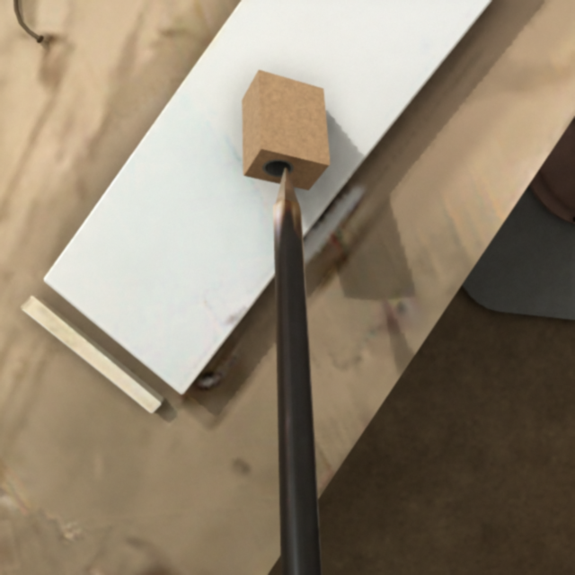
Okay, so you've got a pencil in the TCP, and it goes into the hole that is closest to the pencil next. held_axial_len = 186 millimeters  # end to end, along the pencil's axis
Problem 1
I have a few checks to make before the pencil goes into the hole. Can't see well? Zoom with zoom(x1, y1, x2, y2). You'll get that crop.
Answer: zoom(230, 100, 380, 250)
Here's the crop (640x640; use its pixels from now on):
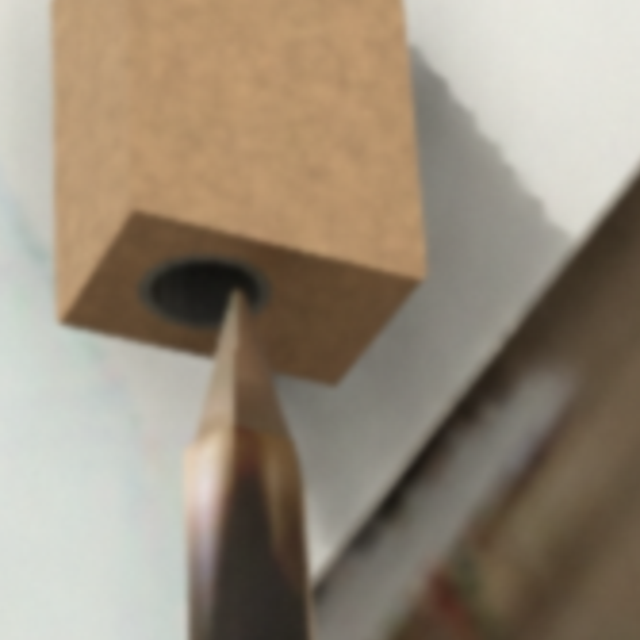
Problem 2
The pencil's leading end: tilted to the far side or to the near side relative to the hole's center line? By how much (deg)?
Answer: 10° to the far side
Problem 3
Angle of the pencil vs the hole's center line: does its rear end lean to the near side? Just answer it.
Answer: Yes
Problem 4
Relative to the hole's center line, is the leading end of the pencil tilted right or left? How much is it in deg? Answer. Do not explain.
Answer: 1° right
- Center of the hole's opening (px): (204, 292)
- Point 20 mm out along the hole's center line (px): (215, 556)
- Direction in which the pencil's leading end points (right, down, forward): [-0.03, -0.81, 0.59]
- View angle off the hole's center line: 54°
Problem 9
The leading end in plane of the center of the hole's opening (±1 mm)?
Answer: Yes
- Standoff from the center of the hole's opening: 0.3 mm
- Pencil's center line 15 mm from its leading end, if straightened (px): (247, 489)
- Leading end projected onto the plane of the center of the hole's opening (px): (238, 290)
